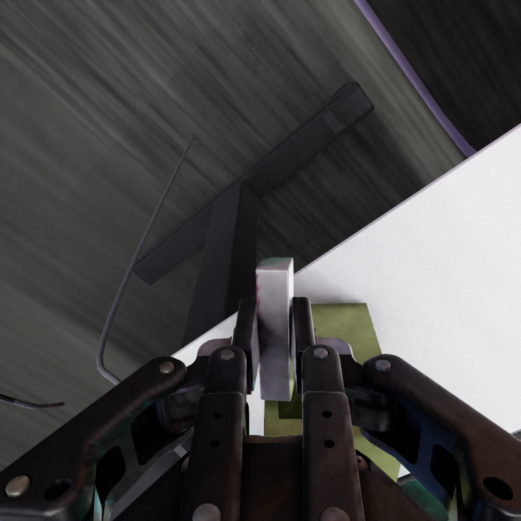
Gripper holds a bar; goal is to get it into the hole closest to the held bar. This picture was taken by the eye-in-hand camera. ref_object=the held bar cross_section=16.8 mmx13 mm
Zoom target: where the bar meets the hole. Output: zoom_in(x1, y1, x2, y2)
zoom_in(190, 240, 410, 460)
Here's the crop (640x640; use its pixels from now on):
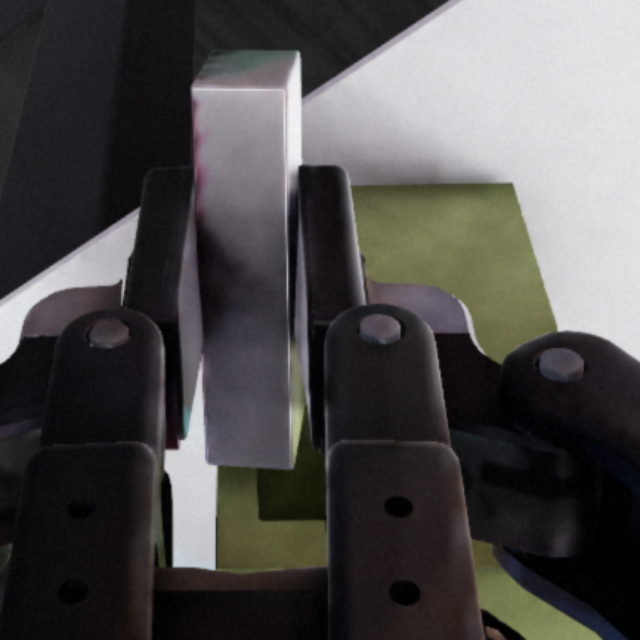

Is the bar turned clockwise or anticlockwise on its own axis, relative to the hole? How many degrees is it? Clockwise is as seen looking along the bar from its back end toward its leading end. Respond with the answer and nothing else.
Clockwise, 9°

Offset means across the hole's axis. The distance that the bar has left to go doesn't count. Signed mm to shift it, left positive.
-8.2 mm

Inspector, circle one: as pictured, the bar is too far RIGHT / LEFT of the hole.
Left

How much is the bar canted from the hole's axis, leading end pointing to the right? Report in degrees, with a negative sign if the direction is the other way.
1

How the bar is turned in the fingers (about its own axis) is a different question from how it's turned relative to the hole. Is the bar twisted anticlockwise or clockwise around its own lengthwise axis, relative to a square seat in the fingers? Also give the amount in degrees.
Clockwise, 8°

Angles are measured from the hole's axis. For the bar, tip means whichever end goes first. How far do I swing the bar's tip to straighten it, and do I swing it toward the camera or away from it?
15°, away from the camera

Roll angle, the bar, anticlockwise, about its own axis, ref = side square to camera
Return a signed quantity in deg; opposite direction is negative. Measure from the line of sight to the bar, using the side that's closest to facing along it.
-9
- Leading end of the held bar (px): [257, 435]
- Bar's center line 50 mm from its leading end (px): [247, 124]
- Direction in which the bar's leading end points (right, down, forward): [0.04, 0.95, 0.30]
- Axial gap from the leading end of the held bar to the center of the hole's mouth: 5.2 mm
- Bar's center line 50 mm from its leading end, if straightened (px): [250, 172]
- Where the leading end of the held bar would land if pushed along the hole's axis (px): [257, 459]
